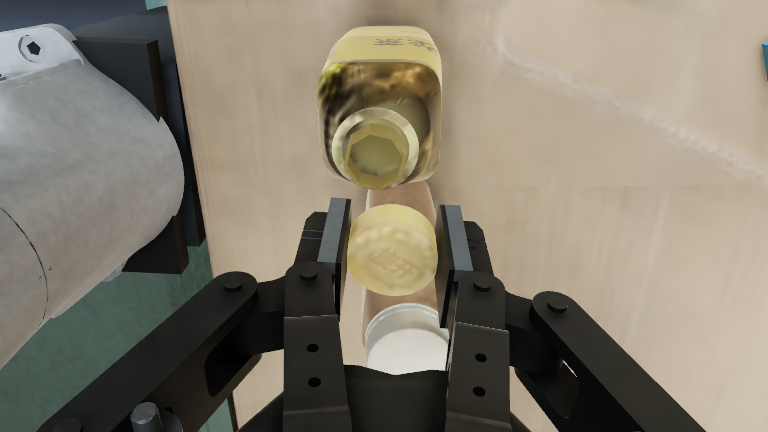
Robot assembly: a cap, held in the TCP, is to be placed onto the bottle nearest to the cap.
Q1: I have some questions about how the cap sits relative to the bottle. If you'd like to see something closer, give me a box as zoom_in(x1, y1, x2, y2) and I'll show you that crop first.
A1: zoom_in(250, 70, 520, 340)
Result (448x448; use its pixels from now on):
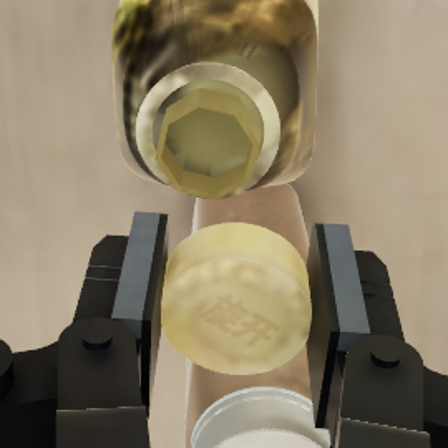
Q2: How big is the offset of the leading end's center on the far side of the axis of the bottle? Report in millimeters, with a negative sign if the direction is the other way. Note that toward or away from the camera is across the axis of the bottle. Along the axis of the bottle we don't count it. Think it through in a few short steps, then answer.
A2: Leading end at [235, 279], bottle at [206, 152]
Gap along the axis ≈ 36.0 mm
Pushed straight on, it lands at [238, 208]
Its miss has a component of 53.0 px away from the camera
Scale that way ≈ 3.89 px/mm
Offset = 53.0 / 3.89 = 13.6 mm
So: 13.6
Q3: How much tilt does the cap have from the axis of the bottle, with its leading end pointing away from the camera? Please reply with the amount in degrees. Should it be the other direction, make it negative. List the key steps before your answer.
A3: If it were straight, the cap would be seen about 29° from end-on
It's seen about 36° from end-on
Its tail end leans 36 - 29 = 7° away from the camera, so its leading end points towards the camera
So: -7
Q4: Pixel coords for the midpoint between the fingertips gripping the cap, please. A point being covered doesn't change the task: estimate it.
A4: [237, 274]
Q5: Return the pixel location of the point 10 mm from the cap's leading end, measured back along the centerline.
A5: [233, 309]
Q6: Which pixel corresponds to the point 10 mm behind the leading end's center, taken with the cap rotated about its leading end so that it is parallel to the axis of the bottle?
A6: [233, 304]
